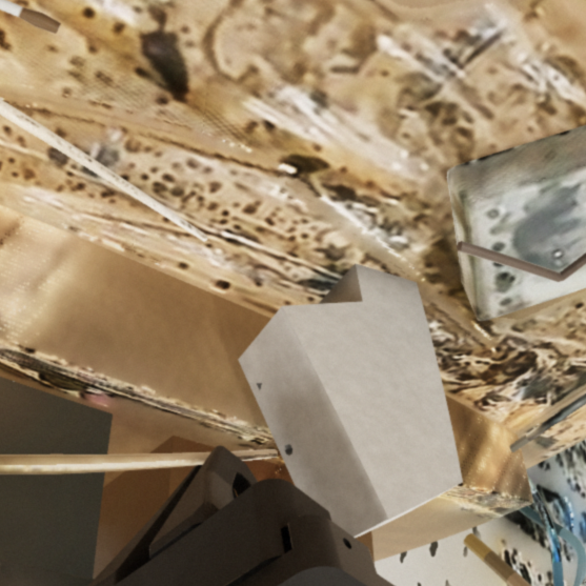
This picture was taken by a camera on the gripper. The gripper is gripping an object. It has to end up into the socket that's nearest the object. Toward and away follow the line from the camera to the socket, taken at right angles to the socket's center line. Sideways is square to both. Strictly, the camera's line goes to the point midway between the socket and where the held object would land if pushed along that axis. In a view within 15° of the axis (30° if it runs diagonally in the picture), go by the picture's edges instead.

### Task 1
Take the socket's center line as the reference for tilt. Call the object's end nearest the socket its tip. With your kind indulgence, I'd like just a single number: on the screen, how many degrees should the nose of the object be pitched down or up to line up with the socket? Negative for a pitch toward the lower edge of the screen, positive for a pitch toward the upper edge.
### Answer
+6.2°

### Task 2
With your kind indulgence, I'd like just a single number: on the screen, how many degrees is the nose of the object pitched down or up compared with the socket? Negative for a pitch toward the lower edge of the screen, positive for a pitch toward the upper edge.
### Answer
-6.2°

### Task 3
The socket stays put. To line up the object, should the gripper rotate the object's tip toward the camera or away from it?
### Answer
Rotate the tip 14.5° toward the camera.

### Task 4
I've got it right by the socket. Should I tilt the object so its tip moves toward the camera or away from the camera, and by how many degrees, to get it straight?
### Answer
Tip toward the camera, 14.5°
